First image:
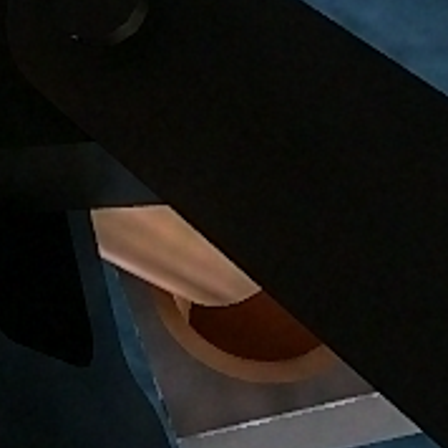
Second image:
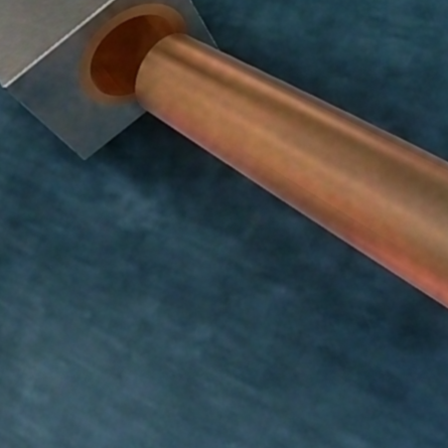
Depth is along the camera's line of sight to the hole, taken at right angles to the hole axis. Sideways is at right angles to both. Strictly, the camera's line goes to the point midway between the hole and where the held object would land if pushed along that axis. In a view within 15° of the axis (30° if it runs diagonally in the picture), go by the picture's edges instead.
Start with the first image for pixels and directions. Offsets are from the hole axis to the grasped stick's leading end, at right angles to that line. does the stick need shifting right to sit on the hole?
yes

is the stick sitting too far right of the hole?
no

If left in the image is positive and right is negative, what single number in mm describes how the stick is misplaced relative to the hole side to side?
+5 mm

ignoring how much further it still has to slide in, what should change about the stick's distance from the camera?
make it closer

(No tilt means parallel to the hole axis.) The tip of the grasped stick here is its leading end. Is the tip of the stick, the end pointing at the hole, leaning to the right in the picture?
Yes
